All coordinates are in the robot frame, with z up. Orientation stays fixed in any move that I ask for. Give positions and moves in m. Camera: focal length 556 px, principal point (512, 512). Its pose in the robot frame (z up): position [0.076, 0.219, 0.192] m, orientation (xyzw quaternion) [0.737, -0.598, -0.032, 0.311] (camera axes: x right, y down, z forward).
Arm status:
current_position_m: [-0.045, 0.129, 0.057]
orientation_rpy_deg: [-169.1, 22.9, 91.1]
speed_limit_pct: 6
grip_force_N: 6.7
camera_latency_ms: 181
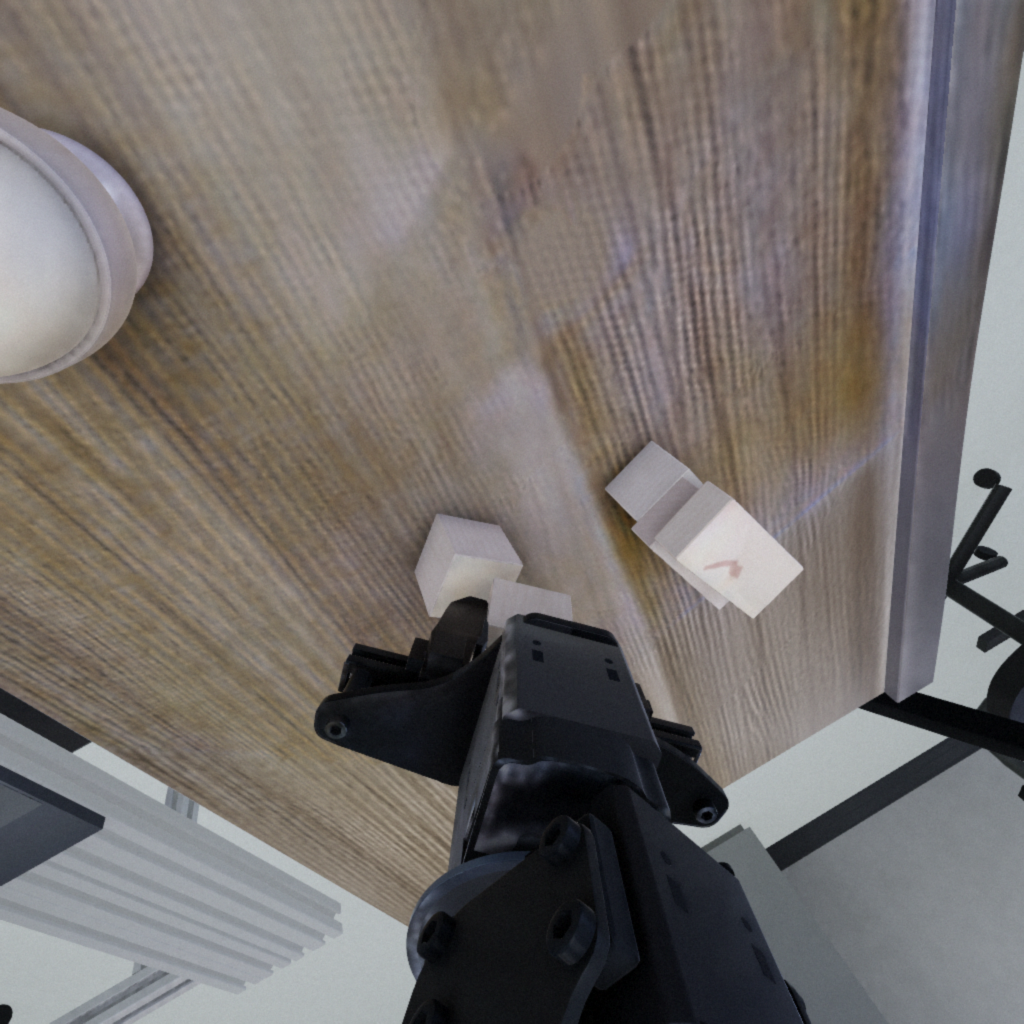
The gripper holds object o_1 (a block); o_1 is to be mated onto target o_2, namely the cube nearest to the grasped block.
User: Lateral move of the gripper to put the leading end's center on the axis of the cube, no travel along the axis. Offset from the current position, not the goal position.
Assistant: [0.000, 0.014, 0.000]
